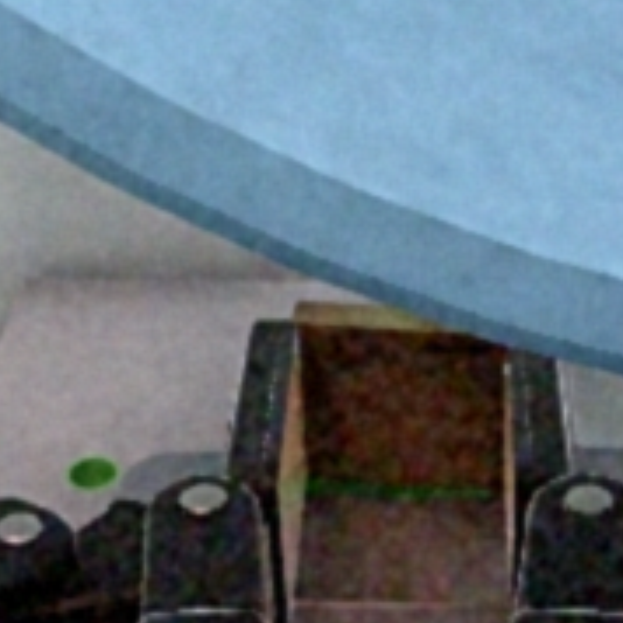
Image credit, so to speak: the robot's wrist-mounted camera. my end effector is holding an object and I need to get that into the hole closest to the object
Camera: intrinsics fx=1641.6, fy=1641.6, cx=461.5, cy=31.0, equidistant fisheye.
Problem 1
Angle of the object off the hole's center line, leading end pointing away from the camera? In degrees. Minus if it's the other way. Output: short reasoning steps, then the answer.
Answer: Leading end at x=407, y=473
20 mm back along its center line: x=405, y=345
If it were straight, that would be at x=403, y=350
The difference has a component of 5.5 px away from the camera
At about 4.62 px/mm, that's 5.5 / 4.62 = 1.2 mm
Its back end leans asin(1.2 / 20) = 3° that way, so its leading end points towards the camera
Final answer: -3
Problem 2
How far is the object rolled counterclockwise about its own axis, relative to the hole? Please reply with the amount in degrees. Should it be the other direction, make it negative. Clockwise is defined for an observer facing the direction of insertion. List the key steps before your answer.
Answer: Across its leading end, its midline runs from x=301, y=465 to x=513, y=480
Matched to the hole, that would run from x=300, y=471 to x=513, y=474
So it's rolled about 6° clockwise
Final answer: -6
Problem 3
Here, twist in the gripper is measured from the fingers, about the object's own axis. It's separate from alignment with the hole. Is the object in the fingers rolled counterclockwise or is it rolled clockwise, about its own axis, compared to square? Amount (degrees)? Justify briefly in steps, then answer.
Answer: Across its leading end, its midline runs from x=301, y=465 to x=513, y=480
Square in the fingers, that would run from x=300, y=473 to x=513, y=473
So it's rolled about 7° clockwise
Final answer: 7 degrees clockwise
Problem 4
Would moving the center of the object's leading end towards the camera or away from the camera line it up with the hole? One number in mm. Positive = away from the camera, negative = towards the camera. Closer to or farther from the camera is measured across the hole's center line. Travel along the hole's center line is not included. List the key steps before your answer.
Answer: Leading end at x=407, y=473, hole at x=410, y=479
Gap along the axis ≈ 1.1 mm
Pushed straight in, it lands at x=407, y=479
Its miss has a component of 0.0 px towards the camera
Scale that way ≈ 4.84 px/mm
Offset = 0.0 / 4.84 = 0.0 mm
Final answer: 0.0
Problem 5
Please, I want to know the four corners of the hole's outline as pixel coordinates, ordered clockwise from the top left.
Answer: x=302, y=463, x=519, y=464, x=520, y=494, x=298, y=494
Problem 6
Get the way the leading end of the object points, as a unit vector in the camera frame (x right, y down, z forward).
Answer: [0.00, 0.93, 0.36]
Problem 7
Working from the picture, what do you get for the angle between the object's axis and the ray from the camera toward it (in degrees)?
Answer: 54
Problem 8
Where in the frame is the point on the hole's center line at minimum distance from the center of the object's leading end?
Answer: x=409, y=473
